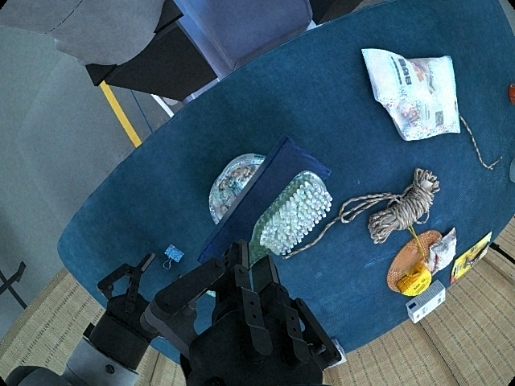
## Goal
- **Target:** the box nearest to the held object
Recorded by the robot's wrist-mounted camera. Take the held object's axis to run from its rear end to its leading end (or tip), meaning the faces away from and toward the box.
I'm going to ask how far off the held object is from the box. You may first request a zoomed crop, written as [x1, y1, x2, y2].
[150, 130, 400, 380]
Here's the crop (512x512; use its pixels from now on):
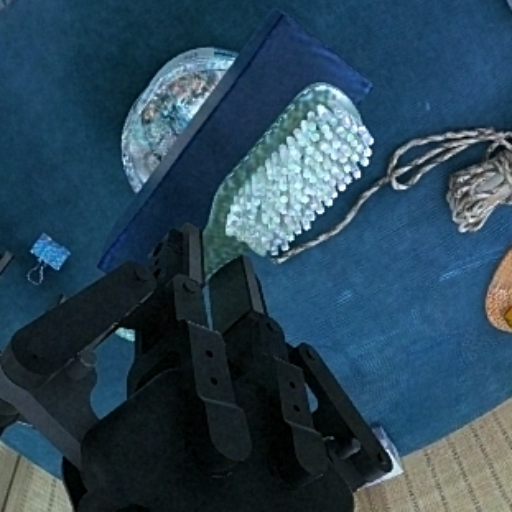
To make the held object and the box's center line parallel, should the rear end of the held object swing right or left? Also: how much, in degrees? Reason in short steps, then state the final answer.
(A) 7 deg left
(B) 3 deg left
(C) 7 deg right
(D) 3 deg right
Leading end at (217, 242)
10 mm back along its center line: (216, 258)
If it were straight, that would be at (218, 256)
The difference has a component of 1.6 px left
At about 2.5 px/mm, that's 1.6 / 2.5 = 0.6 mm
Its rear end leans asin(0.6 / 10) = 3° that way, so its leading end points right
Answer: D
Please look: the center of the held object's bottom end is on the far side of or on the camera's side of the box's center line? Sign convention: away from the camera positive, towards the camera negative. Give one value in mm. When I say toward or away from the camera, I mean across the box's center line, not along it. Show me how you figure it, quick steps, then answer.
Leading end at (217, 242), box at (225, 187)
Gap along the axis ≈ 25.3 mm
Pushed straight on, it lands at (216, 213)
Its miss has a component of 25.2 px away from the camera
Scale that way ≈ 1.9 px/mm
Offset = 25.2 / 1.9 = 13.3 mm
Answer: 13.3
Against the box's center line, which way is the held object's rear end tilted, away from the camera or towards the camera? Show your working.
Leading end at (217, 242)
10 mm back along its center line: (216, 258)
If it were straight, that would be at (218, 256)
The difference has a component of 2.1 px away from the camera
At about 2.02 px/mm, that's 2.1 / 2.02 = 1.0 mm
Its rear end leans asin(1.0 / 10) = 6° that way, so its leading end points towards the camera
Answer: Away
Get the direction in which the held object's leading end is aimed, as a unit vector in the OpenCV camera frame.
[0.03, -0.42, 0.91]
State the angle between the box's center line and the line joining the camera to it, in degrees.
26 deg
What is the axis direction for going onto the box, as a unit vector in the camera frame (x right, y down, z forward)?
[-0.03, -0.31, 0.95]
